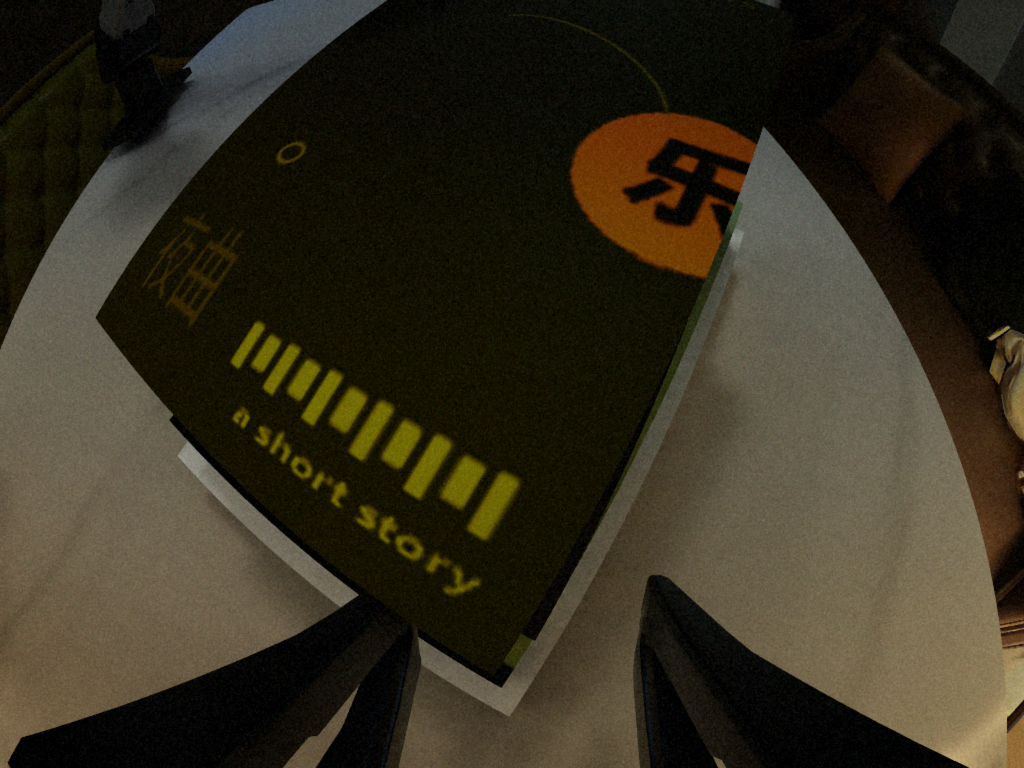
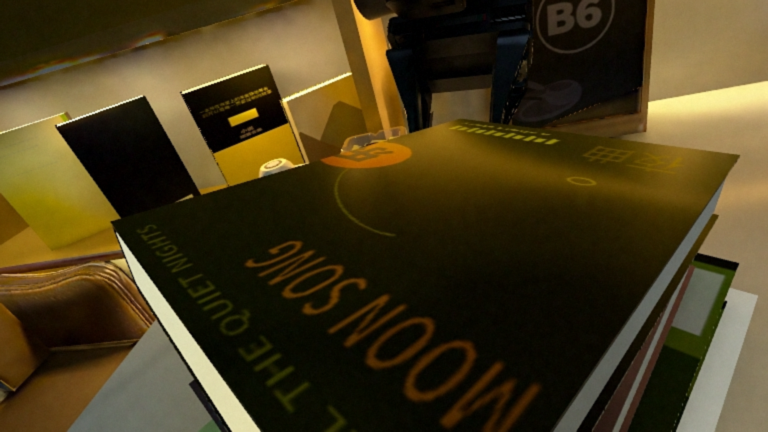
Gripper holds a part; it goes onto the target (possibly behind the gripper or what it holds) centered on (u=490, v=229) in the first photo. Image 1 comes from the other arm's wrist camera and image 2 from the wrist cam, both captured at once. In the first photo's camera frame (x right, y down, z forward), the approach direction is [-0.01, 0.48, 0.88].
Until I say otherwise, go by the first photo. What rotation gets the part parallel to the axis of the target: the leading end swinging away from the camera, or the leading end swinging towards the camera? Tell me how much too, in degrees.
towards, 8.6°
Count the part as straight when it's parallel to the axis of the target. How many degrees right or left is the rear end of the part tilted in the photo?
9.1° left.
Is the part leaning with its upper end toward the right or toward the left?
Its upper end is leaning toward the left.
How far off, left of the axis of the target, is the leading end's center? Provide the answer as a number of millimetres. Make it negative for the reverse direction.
2.1
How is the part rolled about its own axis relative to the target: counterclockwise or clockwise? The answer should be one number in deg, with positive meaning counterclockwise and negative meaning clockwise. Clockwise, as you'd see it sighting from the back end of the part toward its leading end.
-1.7
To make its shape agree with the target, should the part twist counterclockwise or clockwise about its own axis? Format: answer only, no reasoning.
counterclockwise
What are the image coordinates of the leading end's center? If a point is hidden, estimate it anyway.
(481,168)
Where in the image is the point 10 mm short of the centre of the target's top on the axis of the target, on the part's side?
(489,208)
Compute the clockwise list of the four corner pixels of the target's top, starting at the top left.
(155,370), (474,80), (742,165), (535,642)
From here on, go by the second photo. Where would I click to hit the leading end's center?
(452,251)
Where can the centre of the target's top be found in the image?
(456,295)
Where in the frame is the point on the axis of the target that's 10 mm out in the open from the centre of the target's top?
(453,280)
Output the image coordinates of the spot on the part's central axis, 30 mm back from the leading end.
(454,187)
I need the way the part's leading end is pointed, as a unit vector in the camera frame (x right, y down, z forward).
[0.05, 0.90, 0.43]
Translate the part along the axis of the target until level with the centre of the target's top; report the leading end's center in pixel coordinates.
(460,295)
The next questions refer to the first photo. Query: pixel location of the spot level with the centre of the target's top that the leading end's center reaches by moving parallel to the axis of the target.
(484,230)
